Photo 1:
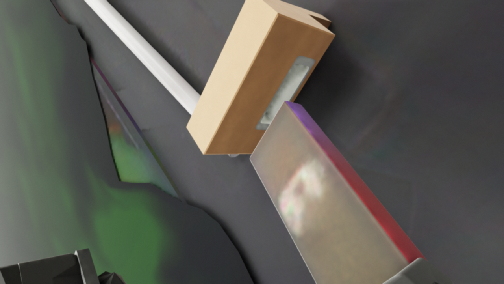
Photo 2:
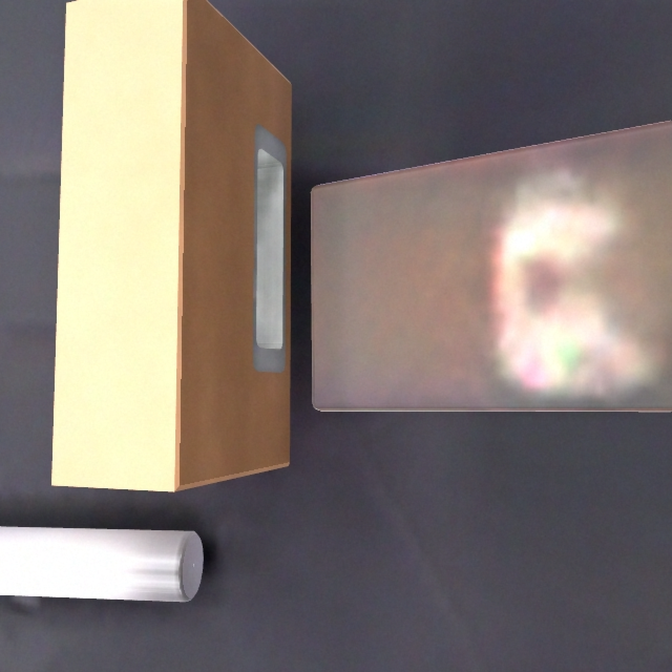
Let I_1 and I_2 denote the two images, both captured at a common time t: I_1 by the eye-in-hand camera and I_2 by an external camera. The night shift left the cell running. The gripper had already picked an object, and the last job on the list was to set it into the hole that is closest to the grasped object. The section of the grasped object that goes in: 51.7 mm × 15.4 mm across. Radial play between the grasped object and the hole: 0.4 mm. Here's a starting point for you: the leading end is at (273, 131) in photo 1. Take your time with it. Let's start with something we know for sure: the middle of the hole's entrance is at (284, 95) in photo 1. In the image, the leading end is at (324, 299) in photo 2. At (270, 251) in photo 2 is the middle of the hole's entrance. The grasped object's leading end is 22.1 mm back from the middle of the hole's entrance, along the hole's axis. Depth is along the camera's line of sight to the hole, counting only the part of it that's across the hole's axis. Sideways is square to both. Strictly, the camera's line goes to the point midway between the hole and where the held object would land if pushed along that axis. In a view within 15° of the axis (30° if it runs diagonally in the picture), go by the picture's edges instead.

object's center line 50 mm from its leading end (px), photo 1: (308, 184)
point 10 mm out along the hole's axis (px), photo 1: (291, 104)
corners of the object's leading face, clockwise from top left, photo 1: (283, 98), (301, 103), (264, 159), (248, 157)
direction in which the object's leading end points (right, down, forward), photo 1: [-0.36, -0.64, 0.68]
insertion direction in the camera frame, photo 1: [-0.50, -0.66, 0.56]
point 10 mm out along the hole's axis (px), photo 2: (305, 248)
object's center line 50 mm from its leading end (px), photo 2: (538, 281)
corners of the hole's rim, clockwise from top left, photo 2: (257, 146), (283, 164), (282, 350), (256, 347)
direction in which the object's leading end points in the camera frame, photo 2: [-0.86, 0.05, 0.51]
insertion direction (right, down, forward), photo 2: [-0.94, 0.03, 0.34]
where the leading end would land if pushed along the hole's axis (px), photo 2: (240, 303)
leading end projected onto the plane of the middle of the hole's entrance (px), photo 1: (257, 111)
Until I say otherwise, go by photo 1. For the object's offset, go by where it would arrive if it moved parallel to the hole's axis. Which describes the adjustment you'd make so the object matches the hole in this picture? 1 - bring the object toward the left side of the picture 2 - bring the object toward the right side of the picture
2
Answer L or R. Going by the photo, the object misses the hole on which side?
L
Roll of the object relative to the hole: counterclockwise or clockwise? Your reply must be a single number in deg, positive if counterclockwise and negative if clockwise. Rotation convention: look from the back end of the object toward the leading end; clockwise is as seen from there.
-0.1
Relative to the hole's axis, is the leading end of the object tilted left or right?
right
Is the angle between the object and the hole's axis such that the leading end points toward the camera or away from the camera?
away
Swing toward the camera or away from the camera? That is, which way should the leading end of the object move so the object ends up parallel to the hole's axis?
toward
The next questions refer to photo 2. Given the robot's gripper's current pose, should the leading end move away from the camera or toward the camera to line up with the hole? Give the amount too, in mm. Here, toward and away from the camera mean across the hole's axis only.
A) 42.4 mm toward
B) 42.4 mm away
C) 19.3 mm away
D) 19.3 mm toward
C
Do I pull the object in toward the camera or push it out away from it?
Push it out away from the camera, 19.3 mm.
